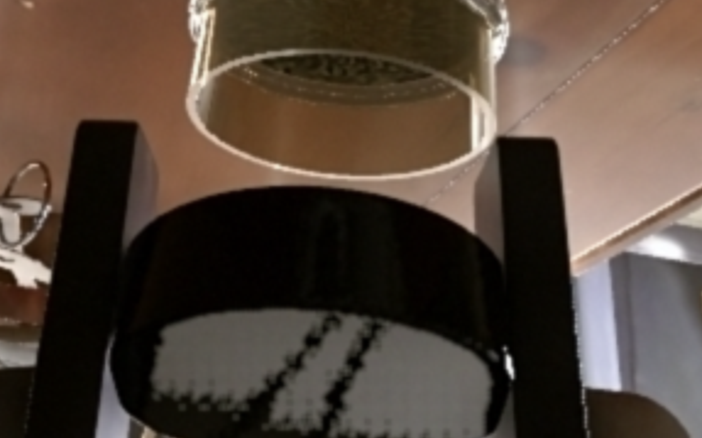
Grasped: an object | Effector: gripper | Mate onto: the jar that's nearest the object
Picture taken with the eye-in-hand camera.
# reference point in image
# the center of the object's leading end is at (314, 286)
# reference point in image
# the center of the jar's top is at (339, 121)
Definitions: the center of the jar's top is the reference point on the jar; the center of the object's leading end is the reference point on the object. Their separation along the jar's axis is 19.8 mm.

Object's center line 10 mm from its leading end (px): (309, 375)
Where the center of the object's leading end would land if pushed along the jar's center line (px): (327, 126)
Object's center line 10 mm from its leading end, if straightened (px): (306, 380)

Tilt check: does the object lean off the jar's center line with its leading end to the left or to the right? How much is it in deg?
1 deg left

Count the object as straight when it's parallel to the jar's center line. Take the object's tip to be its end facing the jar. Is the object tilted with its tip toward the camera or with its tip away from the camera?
It's tilted 11° with its tip away from the camera.
